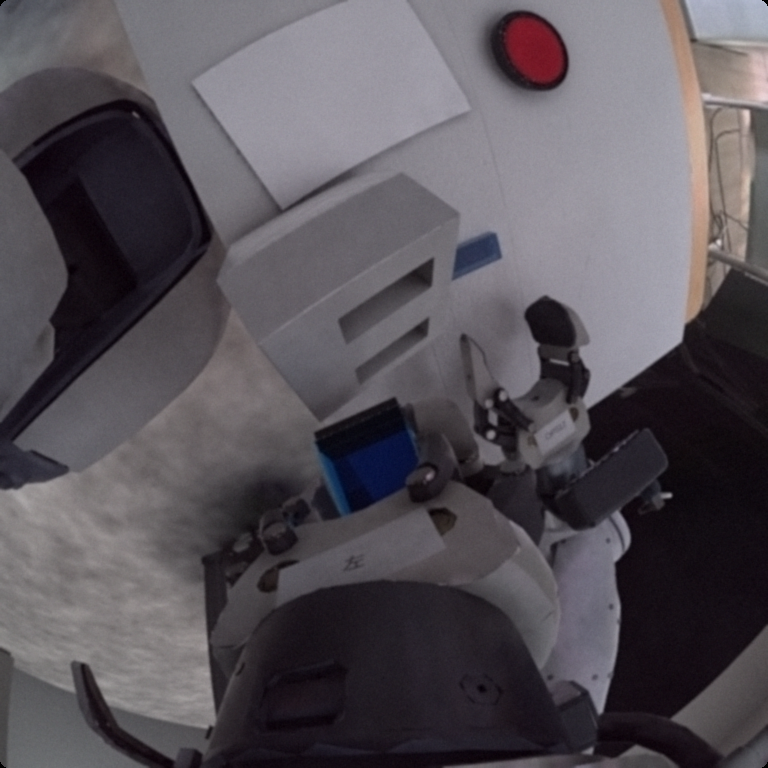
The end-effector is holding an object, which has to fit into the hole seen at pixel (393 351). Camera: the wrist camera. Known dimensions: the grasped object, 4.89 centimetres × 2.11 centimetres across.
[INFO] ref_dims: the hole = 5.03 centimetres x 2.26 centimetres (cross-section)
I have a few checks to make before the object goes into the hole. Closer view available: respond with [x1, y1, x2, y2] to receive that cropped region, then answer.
[270, 220, 560, 510]
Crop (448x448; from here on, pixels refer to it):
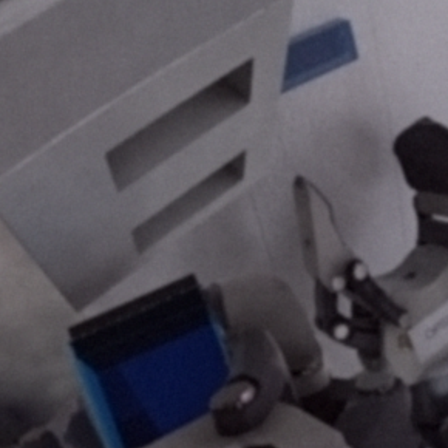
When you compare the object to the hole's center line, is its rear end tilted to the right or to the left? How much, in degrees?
left, 14.1°
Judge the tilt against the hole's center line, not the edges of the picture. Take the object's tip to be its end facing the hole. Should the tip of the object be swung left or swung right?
It should be swung left.
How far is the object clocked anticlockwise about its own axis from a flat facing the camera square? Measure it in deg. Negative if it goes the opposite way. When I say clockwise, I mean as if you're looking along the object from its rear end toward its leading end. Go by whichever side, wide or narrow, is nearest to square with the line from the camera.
+7.1
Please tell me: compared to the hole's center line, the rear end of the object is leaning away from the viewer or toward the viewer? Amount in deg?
toward, 13.4°
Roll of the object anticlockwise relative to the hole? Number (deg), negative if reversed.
+4.1
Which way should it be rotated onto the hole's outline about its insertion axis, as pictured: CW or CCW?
CW
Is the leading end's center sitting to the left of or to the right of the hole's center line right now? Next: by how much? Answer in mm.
left, 38.6 mm
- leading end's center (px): (136, 309)
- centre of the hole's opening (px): (191, 203)
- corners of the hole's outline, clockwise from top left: (130, 231), (246, 148), (243, 179), (138, 255)
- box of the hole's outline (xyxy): [130, 148, 246, 255]
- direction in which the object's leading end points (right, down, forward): [-0.34, -0.78, 0.52]
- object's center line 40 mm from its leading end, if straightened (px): (208, 400)
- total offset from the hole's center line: 38.6 mm
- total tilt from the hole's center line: 19.4°
